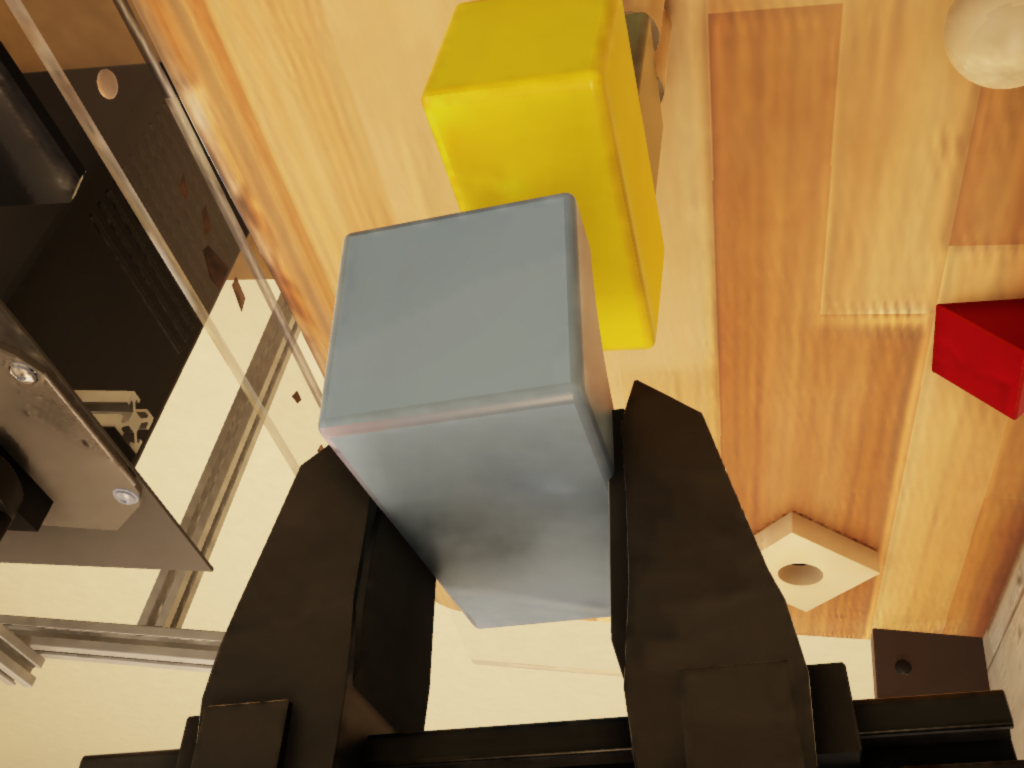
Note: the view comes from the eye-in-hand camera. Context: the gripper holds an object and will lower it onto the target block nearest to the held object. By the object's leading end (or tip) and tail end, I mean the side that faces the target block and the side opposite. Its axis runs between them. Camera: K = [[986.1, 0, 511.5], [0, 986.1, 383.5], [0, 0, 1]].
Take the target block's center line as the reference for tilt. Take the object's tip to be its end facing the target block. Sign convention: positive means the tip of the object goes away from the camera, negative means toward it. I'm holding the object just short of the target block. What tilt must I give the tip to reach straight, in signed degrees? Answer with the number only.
3

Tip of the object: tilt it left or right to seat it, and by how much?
Right by 10°

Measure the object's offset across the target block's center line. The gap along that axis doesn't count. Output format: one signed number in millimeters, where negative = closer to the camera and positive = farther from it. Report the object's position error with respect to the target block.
-8

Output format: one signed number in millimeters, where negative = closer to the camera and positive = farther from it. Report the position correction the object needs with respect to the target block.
8

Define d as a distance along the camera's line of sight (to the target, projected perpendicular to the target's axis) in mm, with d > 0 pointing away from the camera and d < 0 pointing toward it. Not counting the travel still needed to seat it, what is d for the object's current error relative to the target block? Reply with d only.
-8
